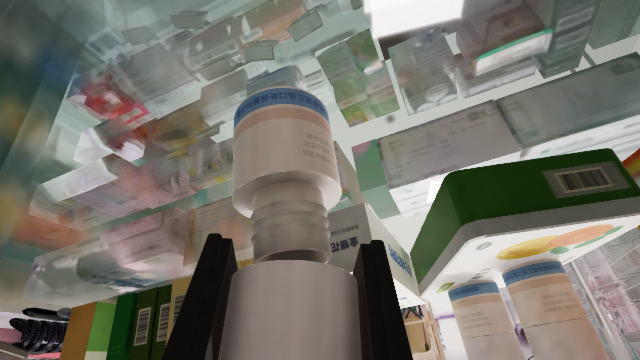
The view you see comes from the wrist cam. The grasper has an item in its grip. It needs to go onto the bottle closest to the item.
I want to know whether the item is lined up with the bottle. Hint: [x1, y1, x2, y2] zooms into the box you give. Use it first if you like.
[160, 150, 370, 360]
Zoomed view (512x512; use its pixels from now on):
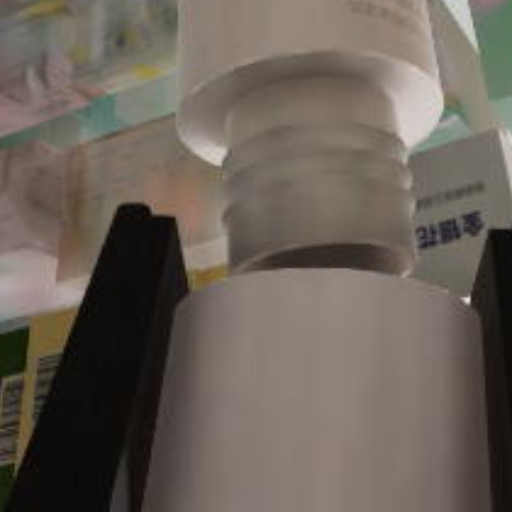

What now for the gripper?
Tilt the item's tail end 8 degrees right and 4 degrees away from the camera, pivoting on its leading end. Then slide it straight on.

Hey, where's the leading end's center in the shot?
(329, 324)

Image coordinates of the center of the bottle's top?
(324, 273)

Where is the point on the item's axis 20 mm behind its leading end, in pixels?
(320, 492)

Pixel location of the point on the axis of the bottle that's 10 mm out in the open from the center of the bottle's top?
(330, 347)

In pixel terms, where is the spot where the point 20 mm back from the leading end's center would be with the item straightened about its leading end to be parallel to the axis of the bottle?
(342, 492)

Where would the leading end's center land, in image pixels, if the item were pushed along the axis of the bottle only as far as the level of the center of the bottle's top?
(325, 273)
